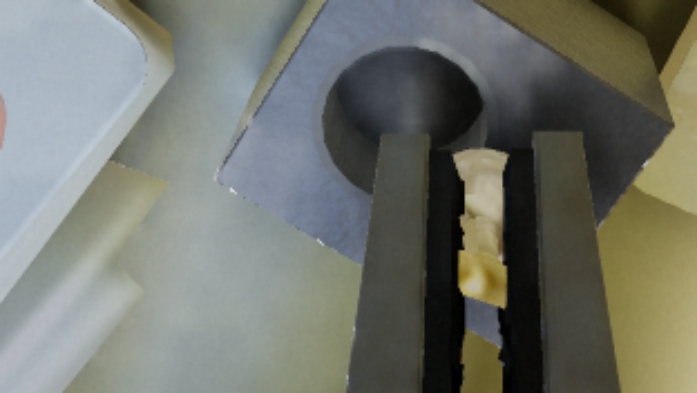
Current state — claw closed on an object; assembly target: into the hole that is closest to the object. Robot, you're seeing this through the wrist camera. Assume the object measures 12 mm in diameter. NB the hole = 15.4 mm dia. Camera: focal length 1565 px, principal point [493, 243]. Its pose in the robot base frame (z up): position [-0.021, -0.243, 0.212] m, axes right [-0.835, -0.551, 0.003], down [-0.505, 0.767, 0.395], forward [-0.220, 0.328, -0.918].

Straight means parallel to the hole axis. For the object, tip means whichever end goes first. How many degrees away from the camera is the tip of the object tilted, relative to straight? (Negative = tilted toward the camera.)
6°
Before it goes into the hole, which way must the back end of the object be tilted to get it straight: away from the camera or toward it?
The back end must be tilted 6° away from the camera.
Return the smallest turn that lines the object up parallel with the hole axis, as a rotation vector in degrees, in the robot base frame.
[-5, -3, 0]
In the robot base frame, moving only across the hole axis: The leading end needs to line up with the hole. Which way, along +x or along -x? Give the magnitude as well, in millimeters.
10 mm +x
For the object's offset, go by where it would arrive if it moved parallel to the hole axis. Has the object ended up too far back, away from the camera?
Yes
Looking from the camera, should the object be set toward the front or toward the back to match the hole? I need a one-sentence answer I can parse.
It should be set toward the front.
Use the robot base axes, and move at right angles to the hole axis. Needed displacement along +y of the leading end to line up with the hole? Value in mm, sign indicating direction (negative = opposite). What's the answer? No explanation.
-3
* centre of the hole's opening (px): [404, 126]
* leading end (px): [480, 209]
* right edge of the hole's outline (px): [487, 132]
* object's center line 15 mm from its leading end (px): [481, 258]
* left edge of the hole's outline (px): [321, 119]
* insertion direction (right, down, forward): [0.00, -0.40, 0.92]
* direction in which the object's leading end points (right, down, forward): [-0.01, -0.30, 0.95]
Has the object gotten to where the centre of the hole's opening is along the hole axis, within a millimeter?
yes
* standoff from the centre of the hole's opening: 1 mm
